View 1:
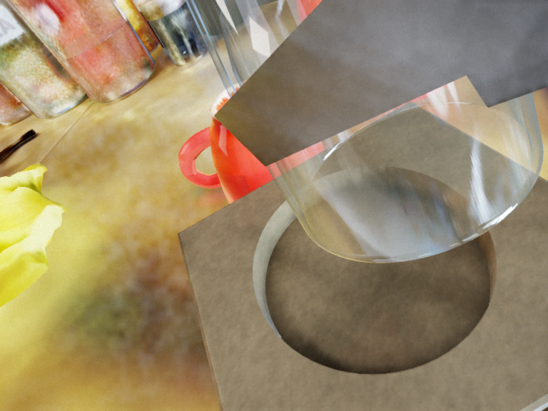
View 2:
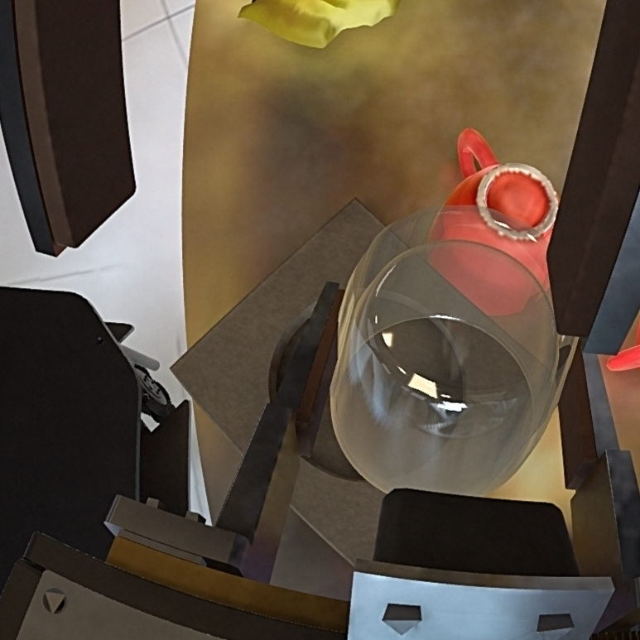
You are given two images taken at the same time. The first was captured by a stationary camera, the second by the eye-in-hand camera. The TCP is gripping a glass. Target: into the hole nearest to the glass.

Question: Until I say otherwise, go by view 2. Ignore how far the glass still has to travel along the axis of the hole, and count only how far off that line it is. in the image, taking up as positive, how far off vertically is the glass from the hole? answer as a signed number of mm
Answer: -8.1 mm

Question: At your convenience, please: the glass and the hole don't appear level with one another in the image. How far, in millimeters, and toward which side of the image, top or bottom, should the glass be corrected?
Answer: Toward the top, 8.1 mm

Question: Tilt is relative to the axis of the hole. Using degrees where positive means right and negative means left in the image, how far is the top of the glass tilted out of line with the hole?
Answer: 2.5°

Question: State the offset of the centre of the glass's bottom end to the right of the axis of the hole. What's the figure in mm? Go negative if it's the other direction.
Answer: 25.8

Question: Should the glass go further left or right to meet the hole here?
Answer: left

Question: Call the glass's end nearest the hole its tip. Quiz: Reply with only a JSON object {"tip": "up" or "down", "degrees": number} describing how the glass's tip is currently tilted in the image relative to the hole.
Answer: {"tip": "down", "degrees": 14.0}

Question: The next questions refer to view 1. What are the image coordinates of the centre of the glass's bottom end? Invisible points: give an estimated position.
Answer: (400, 172)

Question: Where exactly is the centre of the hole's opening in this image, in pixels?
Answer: (359, 248)

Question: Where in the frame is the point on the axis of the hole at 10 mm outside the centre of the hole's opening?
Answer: (354, 231)

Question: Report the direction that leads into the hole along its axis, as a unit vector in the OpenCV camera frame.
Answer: [0.33, 0.62, 0.71]

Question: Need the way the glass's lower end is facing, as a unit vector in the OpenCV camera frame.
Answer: [0.51, 0.67, 0.54]

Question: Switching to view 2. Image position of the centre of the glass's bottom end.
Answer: (436, 404)

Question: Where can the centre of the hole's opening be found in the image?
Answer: (366, 383)

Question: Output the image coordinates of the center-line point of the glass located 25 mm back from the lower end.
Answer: (443, 379)

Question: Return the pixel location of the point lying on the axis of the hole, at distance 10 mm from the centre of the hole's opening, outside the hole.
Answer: (363, 380)

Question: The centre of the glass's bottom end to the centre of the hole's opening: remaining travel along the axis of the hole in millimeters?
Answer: 9.9 mm

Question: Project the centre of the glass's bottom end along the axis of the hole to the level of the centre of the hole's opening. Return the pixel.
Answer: (434, 407)

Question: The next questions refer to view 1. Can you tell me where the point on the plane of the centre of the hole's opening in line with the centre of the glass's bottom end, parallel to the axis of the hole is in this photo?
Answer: (401, 191)
